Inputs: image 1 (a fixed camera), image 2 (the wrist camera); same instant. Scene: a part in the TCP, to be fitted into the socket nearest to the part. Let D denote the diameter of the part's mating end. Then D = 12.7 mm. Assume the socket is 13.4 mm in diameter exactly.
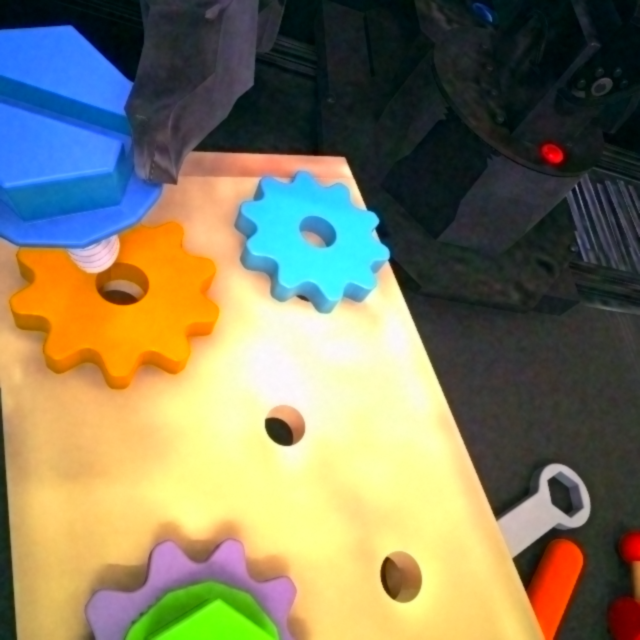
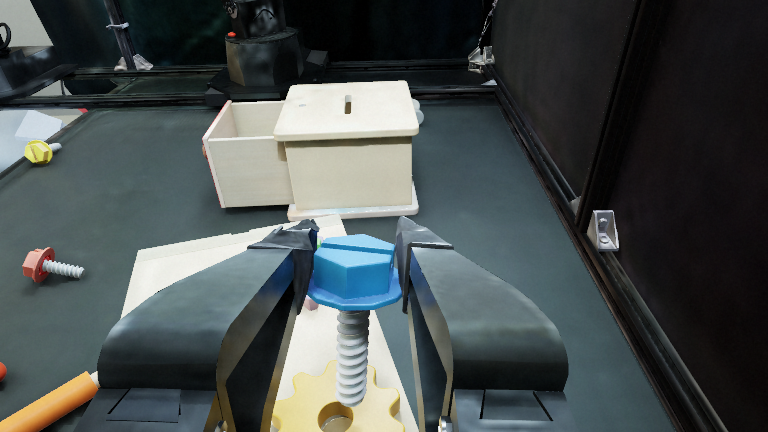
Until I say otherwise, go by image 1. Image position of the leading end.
[95, 252]
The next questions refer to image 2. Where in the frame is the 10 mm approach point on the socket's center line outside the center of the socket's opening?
[333, 402]
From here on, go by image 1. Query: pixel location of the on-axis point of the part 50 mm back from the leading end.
[52, 141]
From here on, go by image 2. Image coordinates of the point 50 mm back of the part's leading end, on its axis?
[354, 273]
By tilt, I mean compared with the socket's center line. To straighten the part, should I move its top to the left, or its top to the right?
Top to the left
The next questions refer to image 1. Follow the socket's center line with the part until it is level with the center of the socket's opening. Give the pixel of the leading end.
[95, 280]
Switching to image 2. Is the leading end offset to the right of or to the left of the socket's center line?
right
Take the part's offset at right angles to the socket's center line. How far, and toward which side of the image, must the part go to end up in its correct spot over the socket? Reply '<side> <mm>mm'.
left 6.7mm
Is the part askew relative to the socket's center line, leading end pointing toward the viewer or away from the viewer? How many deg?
toward, 15°
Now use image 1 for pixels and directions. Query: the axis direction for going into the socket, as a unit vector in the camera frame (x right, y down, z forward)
[-0.35, 0.47, 0.81]
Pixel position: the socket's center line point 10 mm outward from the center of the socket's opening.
[124, 262]
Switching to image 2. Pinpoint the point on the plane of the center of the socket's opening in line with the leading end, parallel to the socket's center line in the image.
[352, 416]
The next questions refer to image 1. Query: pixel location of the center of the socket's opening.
[122, 283]
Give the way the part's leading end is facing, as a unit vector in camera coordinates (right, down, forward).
[-0.27, 0.22, 0.94]
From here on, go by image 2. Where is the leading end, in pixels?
[350, 396]
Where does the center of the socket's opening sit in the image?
[335, 417]
